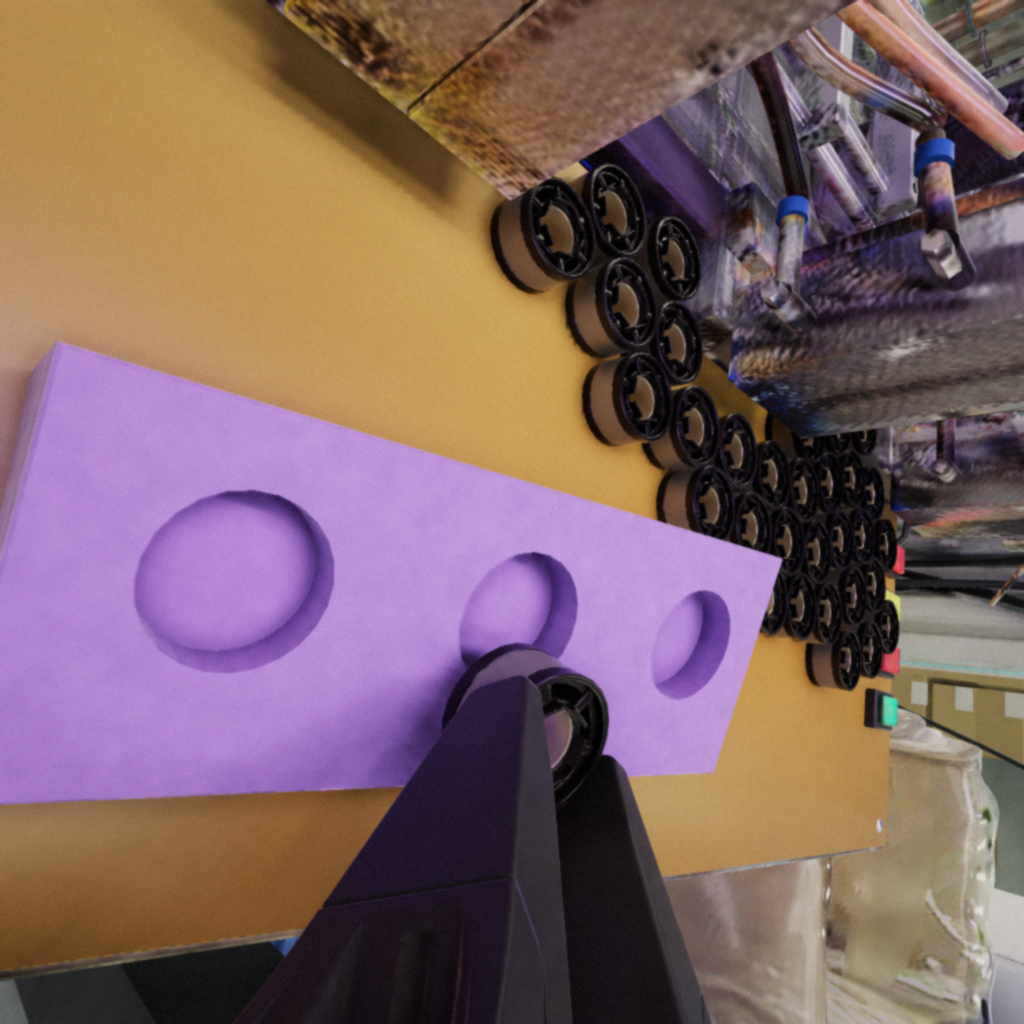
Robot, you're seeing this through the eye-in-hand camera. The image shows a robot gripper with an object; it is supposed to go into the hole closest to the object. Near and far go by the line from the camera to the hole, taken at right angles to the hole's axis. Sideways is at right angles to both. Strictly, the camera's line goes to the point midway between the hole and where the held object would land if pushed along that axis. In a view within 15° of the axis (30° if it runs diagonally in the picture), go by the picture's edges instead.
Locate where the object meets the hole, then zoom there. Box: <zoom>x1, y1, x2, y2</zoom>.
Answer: <zoom>220, 440, 710, 930</zoom>
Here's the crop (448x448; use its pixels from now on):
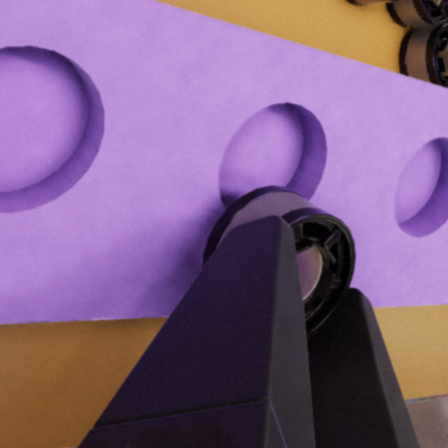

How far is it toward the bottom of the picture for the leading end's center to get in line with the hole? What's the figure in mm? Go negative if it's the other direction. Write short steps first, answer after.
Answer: Leading end at (259,247), hole at (275,166)
Gap along the axis ≈ 5.4 mm
Pushed straight in, it lands at (245,235)
Its miss has a component of 74.3 px toward the bottom of the picture
Scale that way ≈ 4.98 px/mm
Offset = 74.3 / 4.98 = 14.9 mm
Final answer: -14.9

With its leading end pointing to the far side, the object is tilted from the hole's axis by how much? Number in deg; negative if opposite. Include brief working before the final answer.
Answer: If it were straight, the object would be seen about 44° from end-on
It's seen about 45° from end-on
Its back end leans 45 - 44 = 1° to the far side, so its leading end points to the near side
Final answer: -1
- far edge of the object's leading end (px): (296,271)
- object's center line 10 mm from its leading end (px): (290,271)
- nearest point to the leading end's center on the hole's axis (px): (291,175)
